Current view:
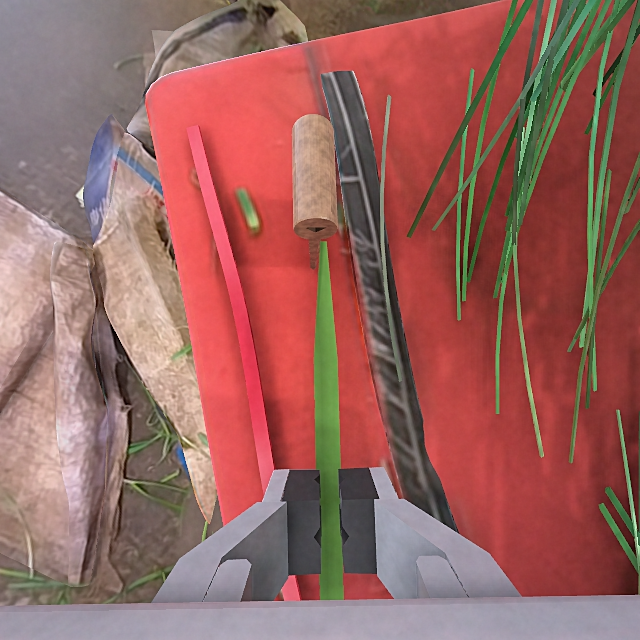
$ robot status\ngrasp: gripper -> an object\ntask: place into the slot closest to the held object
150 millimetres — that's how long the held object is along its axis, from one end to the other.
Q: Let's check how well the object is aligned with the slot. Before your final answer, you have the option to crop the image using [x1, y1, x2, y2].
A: [250, 210, 390, 350]
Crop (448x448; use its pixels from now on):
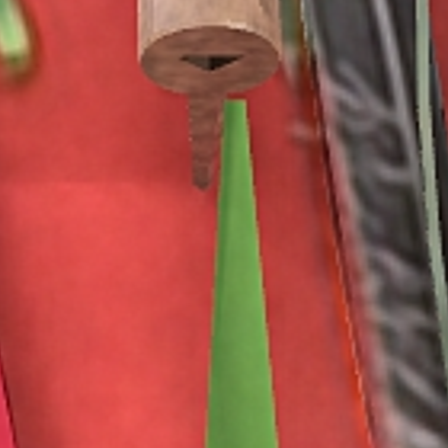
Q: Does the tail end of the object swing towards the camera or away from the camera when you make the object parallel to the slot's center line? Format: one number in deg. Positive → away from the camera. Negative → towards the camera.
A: -5.0
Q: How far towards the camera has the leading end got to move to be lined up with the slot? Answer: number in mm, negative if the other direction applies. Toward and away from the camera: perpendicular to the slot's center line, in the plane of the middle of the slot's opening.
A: -4.0
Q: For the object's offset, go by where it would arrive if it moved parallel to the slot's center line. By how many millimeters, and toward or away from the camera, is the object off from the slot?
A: 4.0 mm toward the camera.
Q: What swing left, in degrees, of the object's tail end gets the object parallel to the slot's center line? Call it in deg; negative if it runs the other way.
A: -0.3
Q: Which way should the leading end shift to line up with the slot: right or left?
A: Left
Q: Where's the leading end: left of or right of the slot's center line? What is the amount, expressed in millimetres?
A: 2.4 mm right
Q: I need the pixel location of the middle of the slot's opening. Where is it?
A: (210, 64)
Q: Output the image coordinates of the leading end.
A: (234, 101)
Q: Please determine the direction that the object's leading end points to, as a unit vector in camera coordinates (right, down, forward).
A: [-0.03, -1.00, 0.04]
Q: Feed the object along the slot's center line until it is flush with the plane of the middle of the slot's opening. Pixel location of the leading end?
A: (232, 43)
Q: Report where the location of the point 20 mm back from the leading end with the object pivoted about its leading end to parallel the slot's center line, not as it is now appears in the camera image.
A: (240, 295)
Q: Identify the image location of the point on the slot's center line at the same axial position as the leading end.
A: (211, 118)
